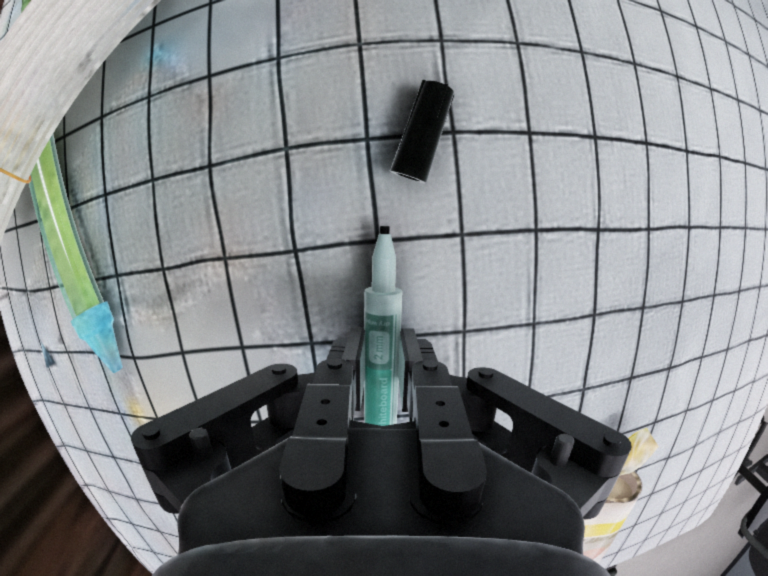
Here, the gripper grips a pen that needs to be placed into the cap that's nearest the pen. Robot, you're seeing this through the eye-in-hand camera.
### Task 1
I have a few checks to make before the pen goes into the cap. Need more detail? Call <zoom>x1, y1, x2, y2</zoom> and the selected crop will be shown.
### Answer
<zoom>280, 150, 470, 340</zoom>
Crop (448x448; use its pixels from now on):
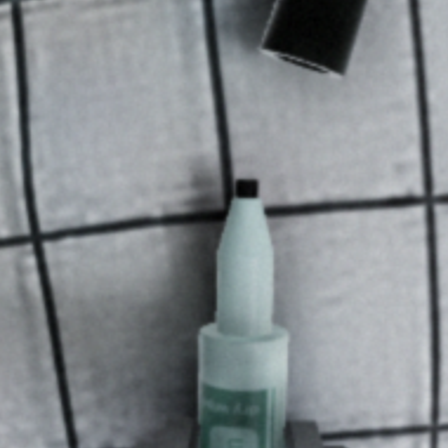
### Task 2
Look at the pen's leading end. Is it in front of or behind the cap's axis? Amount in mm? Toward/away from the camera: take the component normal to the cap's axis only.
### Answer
Can't tell exactly from this view: somewhere between 5 mm in front and 15 mm behind. I'd look again from closer, or from another side.
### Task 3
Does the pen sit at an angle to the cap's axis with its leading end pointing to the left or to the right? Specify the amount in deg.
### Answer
left, 16.9 deg
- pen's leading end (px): (247, 179)
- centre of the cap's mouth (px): (302, 64)
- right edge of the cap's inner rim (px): (330, 73)
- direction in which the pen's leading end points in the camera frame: [0.02, -0.97, -0.23]
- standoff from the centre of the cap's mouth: 22 mm
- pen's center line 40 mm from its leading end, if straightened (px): (180, 386)
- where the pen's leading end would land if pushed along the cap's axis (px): (287, 59)
